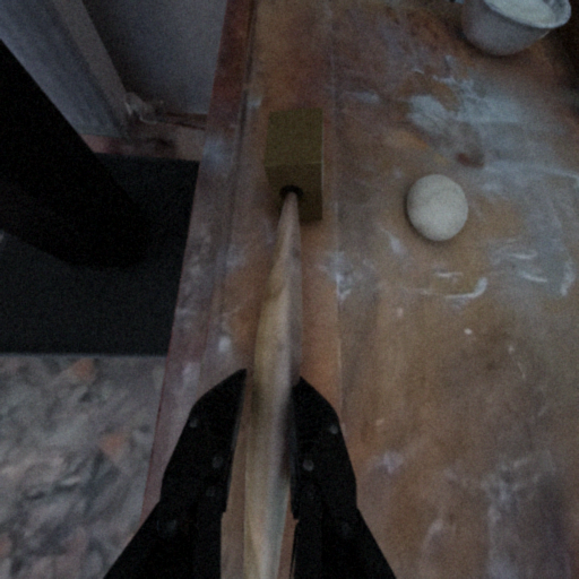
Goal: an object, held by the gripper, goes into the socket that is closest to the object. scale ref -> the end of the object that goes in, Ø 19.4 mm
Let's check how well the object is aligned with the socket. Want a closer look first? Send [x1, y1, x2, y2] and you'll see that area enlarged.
[240, 170, 360, 290]
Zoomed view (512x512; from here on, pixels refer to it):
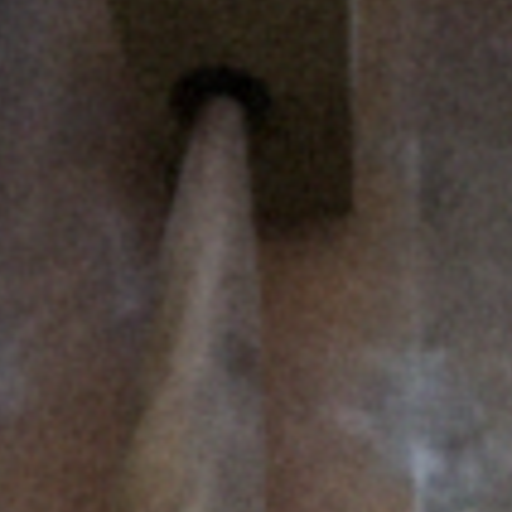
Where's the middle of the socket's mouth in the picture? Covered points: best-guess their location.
(221, 103)
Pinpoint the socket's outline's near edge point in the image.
(223, 65)
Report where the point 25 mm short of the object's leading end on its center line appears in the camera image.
(211, 218)
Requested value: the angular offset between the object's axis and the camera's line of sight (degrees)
54
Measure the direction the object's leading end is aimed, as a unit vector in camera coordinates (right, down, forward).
[0.07, -0.97, 0.23]
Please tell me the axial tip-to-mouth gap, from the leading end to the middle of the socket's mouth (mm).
2.0
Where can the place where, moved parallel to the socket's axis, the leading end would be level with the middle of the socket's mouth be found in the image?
(221, 94)
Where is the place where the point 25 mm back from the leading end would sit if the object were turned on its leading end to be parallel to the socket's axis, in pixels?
(213, 213)
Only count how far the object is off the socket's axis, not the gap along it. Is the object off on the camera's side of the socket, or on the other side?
the camera's side
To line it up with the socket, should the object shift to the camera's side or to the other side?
the other side
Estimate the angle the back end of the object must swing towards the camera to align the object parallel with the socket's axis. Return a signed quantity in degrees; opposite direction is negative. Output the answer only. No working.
4
